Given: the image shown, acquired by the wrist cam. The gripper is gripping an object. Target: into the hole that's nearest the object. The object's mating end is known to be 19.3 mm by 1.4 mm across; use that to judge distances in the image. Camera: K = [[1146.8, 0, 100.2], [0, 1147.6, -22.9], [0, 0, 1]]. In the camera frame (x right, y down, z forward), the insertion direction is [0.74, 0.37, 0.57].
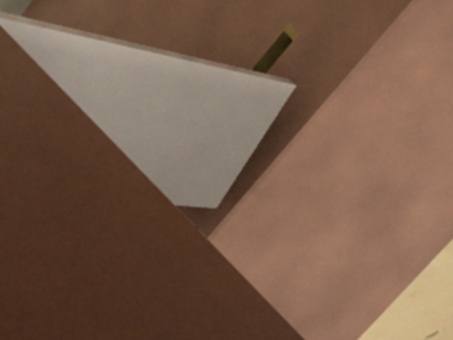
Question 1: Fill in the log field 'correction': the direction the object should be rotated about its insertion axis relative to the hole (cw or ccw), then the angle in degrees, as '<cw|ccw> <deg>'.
cw 6

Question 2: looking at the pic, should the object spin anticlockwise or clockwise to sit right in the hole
clockwise

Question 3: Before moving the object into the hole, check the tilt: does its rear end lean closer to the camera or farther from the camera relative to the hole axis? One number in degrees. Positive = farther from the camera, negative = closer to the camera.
-12

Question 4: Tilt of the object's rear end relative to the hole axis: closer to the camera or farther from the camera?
Closer

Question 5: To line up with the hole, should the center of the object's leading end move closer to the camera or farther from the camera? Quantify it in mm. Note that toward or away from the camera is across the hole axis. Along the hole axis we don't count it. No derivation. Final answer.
Farther, 13 mm

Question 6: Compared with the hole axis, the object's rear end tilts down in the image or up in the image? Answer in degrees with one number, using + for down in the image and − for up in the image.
7

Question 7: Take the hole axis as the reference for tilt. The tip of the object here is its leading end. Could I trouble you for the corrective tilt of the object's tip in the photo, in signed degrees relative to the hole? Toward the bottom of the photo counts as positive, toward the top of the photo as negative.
+7°
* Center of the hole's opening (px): (240, 92)
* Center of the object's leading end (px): (253, 145)
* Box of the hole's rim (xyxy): [190, 30, 293, 154]
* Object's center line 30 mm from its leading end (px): (90, 114)
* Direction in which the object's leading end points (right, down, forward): [0.65, 0.21, 0.73]
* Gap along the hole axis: 7 mm
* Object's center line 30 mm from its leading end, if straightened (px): (66, 64)
